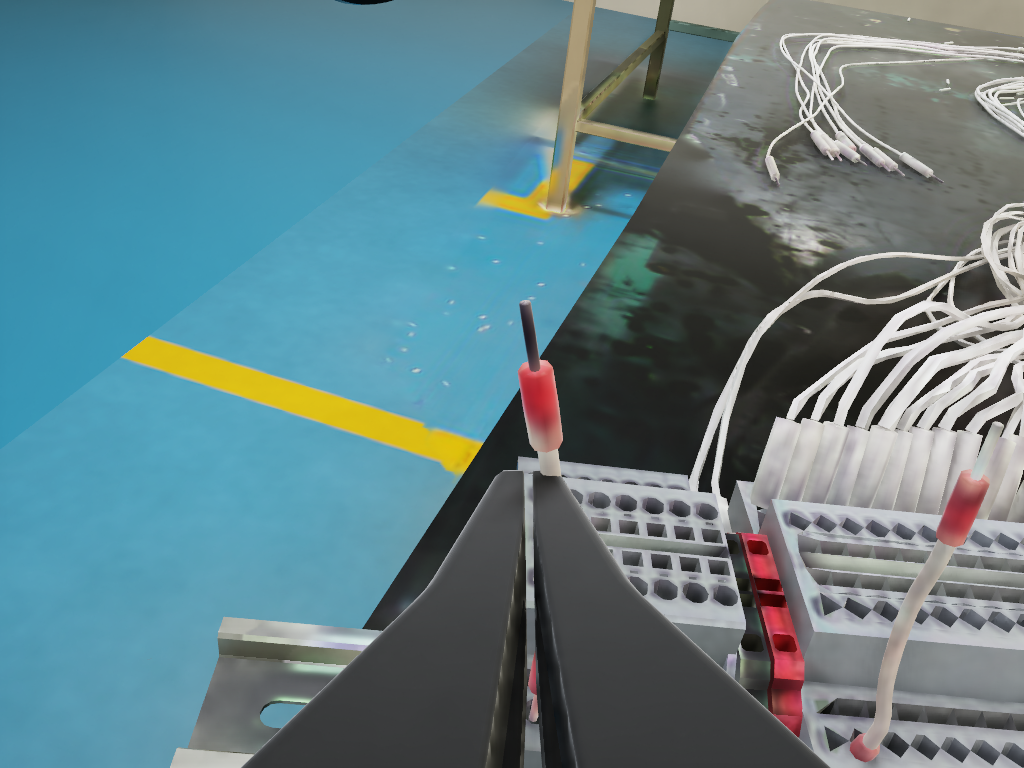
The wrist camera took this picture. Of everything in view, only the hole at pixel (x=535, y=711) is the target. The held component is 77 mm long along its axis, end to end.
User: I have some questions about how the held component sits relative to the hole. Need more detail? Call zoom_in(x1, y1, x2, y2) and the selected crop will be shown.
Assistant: zoom_in(420, 548, 640, 768)
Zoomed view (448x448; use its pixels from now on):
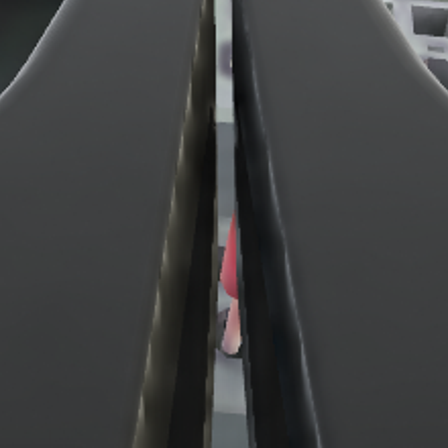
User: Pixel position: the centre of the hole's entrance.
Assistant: (234,333)
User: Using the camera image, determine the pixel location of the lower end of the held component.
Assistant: (232,347)
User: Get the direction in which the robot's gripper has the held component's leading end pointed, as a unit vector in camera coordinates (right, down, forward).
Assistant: [0.04, 0.79, 0.61]
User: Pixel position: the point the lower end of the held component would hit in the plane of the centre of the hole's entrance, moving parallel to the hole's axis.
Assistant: (229,359)
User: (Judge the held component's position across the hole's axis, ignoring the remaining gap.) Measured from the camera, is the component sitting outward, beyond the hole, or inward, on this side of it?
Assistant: Inward
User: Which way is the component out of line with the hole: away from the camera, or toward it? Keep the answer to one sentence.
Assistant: It is out of line toward the camera.
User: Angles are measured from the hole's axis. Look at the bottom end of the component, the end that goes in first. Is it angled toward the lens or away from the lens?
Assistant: away
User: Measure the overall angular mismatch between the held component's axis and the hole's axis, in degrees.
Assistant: 9.4 degrees
